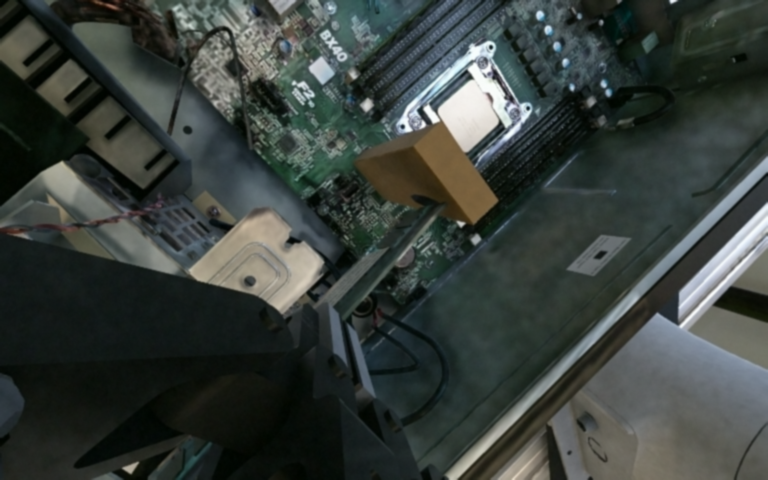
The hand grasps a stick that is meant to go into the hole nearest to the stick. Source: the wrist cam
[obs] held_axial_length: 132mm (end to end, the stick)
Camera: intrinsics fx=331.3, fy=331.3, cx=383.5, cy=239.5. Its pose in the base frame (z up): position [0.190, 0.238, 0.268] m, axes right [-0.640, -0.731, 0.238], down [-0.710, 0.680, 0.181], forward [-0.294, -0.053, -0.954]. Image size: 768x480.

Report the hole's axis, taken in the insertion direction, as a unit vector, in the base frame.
[0.00, -1.00, 0.00]
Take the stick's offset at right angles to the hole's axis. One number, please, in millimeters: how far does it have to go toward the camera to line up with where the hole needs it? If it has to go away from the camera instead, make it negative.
-19.5 mm
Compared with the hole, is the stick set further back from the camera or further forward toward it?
Further forward
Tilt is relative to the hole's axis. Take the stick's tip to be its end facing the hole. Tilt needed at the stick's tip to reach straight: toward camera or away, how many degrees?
Toward, 20°
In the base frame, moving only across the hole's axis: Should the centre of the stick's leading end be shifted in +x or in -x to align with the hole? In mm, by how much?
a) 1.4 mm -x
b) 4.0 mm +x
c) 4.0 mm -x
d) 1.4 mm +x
c
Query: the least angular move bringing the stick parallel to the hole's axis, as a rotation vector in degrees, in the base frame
[-20, 0, 3]
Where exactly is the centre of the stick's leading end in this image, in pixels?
(424, 207)
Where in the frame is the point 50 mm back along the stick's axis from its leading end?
(345, 292)
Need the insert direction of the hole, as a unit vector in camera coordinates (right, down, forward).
[0.73, -0.68, 0.05]
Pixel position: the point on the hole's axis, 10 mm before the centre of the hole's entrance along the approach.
(410, 215)
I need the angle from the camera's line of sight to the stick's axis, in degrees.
58 deg
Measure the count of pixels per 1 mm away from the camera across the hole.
0.5
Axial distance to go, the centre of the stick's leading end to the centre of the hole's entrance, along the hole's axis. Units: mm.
6.6 mm
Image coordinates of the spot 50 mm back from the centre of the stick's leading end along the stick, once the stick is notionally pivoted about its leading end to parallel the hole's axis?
(338, 287)
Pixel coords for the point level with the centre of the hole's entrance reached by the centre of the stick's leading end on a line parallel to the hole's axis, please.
(435, 197)
